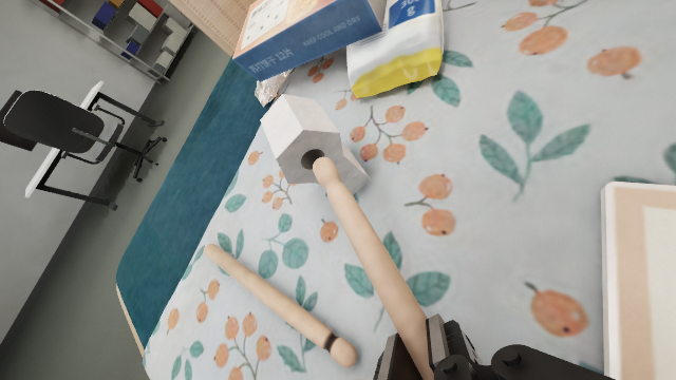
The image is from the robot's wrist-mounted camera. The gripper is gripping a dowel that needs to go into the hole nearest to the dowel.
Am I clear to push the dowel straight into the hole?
Not yet. Swing the dowel's back end 15° closer to the camera, pivoting on its leading end. Move the dowel 4 mm left and 8 mm farther from the camera. Then slide it straight in.
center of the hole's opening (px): (313, 159)
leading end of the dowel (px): (318, 159)
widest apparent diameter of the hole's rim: 26 px
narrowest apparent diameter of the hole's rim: 19 px
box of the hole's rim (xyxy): [300, 149, 324, 169]
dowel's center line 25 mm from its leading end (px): (335, 188)
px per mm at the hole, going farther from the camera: 1.0
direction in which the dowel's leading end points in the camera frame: [-0.46, -0.81, 0.37]
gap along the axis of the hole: 11 mm
